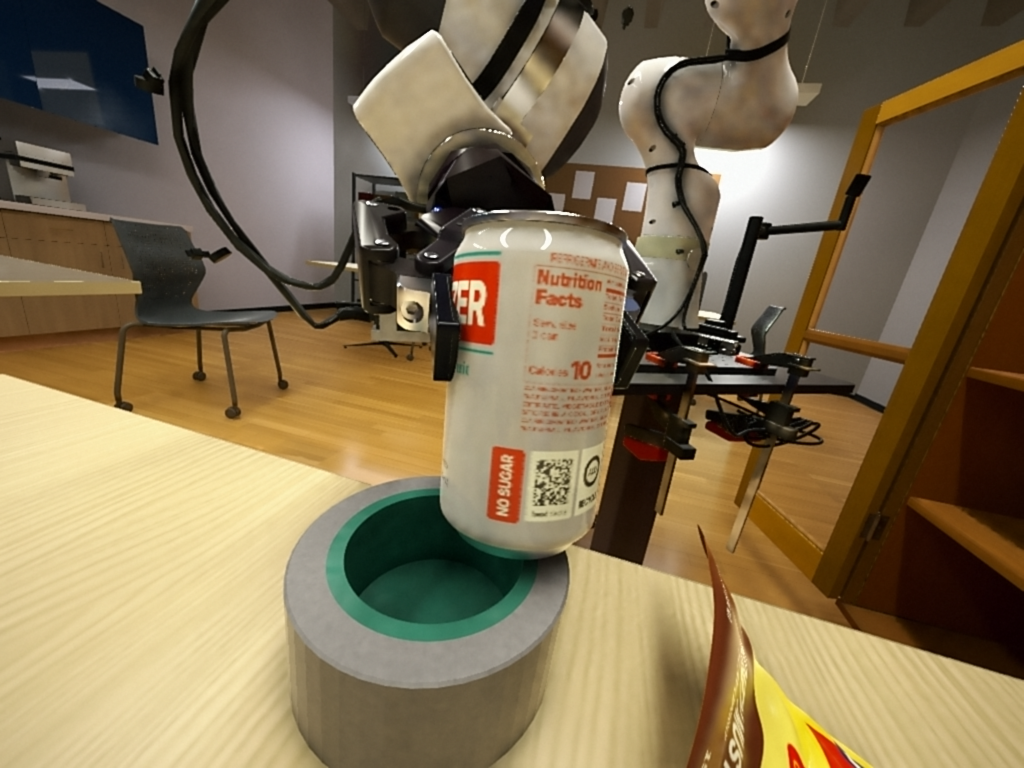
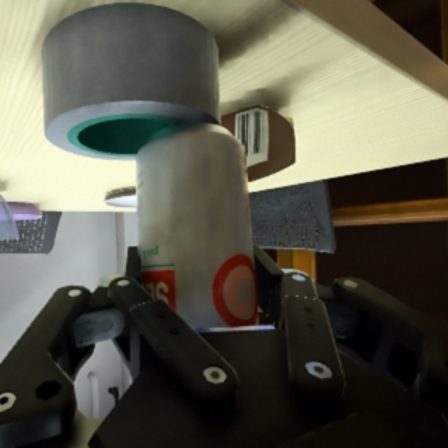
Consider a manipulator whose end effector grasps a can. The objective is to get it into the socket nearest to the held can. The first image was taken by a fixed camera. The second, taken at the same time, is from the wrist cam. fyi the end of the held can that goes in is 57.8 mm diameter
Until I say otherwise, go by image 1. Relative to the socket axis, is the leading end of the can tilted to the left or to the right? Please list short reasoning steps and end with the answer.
Leading end at (515, 522)
50 mm back along its center line: (527, 394)
If it were straight, that would be at (535, 399)
The difference has a component of 6.4 px to the left
At about 2.84 px/mm, that's 6.4 / 2.84 = 2.3 mm
Its rear end leans asin(2.3 / 50) = 3° that way, so its leading end points to the right
Final answer: right
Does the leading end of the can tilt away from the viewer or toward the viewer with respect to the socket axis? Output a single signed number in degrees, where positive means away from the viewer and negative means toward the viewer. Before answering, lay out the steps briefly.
Leading end at (515, 522)
50 mm back along its center line: (527, 394)
If it were straight, that would be at (535, 399)
The difference has a component of 6.1 px away from the viewer
At about 0.94 px/mm, that's 6.1 / 0.94 = 6.5 mm
Its rear end leans asin(6.5 / 50) = 7° that way, so its leading end points toward the viewer
Final answer: -7
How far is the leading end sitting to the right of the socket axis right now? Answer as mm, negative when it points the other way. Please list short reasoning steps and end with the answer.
Leading end at (515, 522), socket at (438, 545)
Gap along the axis ≈ 4.3 mm
Pushed straight in, it lands at (514, 531)
Its miss has a component of 73.5 px to the right
Scale that way ≈ 2.72 px/mm
Offset = 73.5 / 2.72 = 27.0 mm
Final answer: 27.0
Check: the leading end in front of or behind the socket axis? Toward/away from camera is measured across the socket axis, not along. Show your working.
Image 1: leading end at (515, 522), socket at (438, 545)
Image 2: leading end at (188, 143), socket at (134, 139)
Let g be the gap along the axis, d the offset away from image 1's camera, and s the offset to the right in image 1
s ≈ 27.0 mm
In image 1 it looks 8.8 mm out along the axis: 0.76 g + 0.65 d - 0.08 s = 8.8
In image 2 it looks 2.6 mm out along the axis: 0.95 g - 0.29 d + 0.07 s = 2.6
Solving: g = 4.3 mm, d = 11.8 mm
Final answer: behind
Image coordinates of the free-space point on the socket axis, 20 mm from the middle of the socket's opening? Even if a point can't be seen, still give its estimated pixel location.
(442, 496)
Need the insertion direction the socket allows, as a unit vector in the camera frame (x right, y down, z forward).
[-0.13, 0.95, 0.29]
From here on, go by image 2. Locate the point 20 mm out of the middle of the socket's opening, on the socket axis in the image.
(135, 175)
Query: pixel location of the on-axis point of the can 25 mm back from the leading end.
(190, 188)
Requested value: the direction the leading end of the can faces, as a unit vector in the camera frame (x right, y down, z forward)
[-0.03, -0.99, 0.13]
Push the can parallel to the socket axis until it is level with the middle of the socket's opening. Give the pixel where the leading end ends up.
(188, 135)
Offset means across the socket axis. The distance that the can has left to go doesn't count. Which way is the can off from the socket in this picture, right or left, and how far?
Right, 29.4 mm
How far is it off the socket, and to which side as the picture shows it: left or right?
29.4 mm to the right
